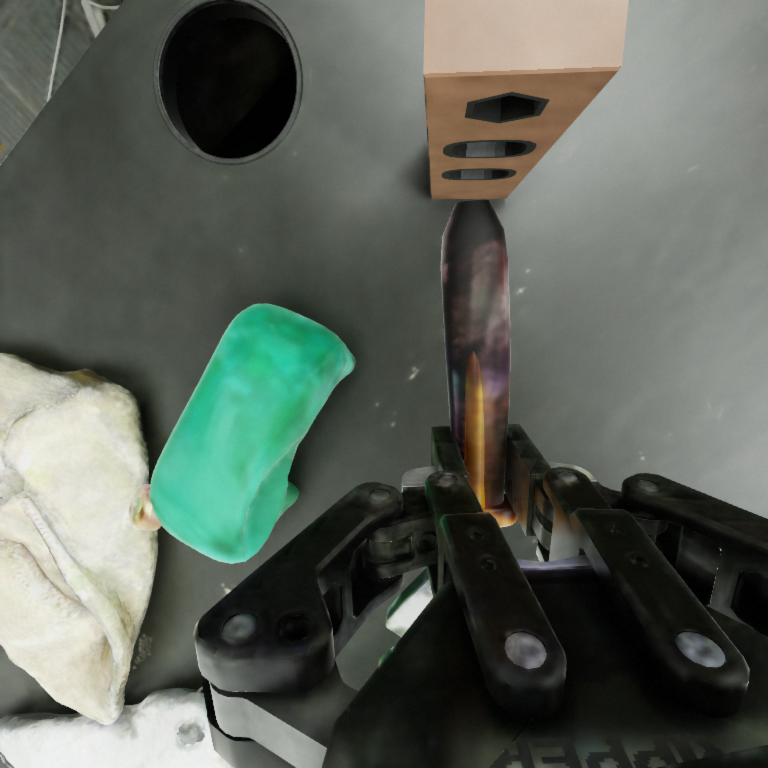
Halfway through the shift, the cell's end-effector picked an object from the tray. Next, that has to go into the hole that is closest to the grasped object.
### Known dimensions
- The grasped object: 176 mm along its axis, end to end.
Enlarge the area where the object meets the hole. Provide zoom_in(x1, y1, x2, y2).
zoom_in(300, 50, 710, 460)
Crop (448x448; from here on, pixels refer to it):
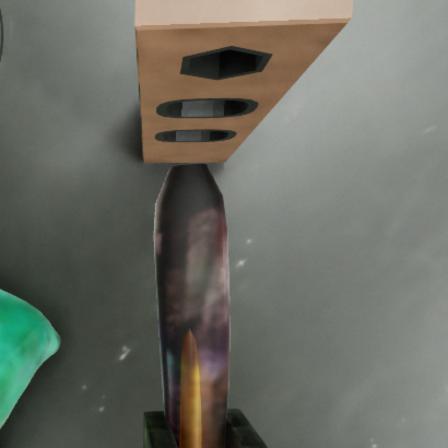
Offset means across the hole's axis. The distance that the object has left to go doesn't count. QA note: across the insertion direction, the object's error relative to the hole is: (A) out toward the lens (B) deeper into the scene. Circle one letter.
A
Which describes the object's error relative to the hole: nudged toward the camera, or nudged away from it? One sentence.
It's nudged toward the camera.
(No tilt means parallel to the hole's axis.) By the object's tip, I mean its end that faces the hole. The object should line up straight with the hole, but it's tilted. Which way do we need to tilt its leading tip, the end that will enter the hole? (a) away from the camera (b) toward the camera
b
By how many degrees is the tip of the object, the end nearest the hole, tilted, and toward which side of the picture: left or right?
3° to the left
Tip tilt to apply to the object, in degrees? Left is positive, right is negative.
-3°
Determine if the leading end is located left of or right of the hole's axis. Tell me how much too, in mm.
left, 4.2 mm
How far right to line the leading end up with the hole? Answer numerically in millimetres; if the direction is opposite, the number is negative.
4.2
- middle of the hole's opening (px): (205, 109)
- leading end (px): (188, 166)
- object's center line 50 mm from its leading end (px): (188, 335)
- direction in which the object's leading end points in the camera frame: [-0.03, -0.99, -0.16]
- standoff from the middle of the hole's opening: 16.3 mm
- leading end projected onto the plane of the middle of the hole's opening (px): (191, 106)
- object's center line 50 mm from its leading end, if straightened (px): (180, 334)
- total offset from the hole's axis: 5.5 mm
